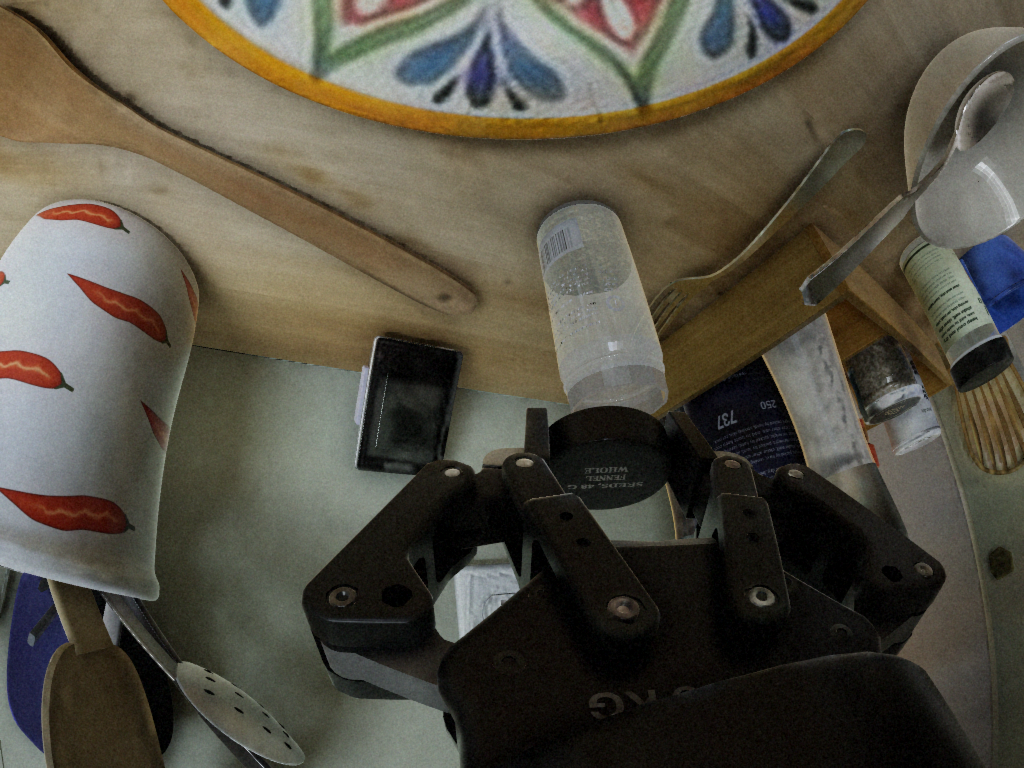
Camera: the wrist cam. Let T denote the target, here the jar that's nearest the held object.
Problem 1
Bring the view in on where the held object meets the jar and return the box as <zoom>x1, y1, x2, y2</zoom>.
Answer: <zoom>460, 270, 760, 570</zoom>
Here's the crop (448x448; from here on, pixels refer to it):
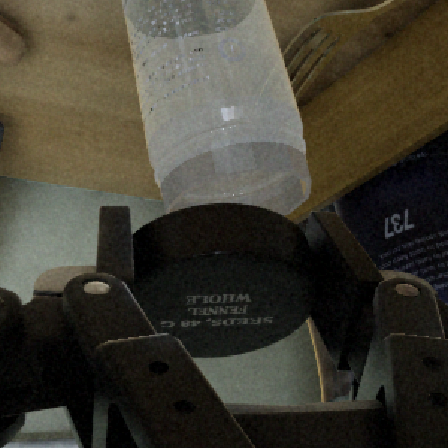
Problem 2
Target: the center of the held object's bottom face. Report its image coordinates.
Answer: (213, 265)
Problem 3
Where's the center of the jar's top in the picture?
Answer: (239, 203)
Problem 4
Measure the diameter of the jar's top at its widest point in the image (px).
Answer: 148 px
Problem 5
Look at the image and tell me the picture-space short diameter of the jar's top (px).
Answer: 58 px
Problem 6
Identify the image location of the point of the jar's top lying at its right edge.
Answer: (311, 188)
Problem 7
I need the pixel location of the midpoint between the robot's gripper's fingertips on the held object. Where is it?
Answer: (214, 242)
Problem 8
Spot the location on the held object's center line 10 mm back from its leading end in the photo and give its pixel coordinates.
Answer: (216, 300)
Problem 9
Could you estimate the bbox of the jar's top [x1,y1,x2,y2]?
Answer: [166, 168, 311, 233]
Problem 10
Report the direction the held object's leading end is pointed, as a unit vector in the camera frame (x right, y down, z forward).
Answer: [0.05, -0.73, 0.68]
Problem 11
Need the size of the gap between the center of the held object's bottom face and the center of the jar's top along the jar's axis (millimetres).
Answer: 21 mm
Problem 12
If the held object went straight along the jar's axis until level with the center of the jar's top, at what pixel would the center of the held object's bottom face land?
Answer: (199, 188)
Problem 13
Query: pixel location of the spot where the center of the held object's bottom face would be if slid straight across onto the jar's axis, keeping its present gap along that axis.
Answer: (254, 276)
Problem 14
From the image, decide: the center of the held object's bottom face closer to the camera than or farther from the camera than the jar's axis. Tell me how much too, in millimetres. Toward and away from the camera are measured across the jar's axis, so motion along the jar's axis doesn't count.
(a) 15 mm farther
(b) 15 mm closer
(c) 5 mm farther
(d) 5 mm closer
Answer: b
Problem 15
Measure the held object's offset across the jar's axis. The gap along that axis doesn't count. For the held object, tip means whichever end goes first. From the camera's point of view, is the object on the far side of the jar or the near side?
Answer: The near side
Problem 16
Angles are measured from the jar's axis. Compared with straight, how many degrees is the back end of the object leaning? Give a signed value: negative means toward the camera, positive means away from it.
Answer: -17°
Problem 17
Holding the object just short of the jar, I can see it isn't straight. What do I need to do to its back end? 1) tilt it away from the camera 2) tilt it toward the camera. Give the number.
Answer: 1
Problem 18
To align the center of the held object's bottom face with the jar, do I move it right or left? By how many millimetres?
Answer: Right, 10 mm
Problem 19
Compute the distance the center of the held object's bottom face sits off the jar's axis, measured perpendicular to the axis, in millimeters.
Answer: 18 mm
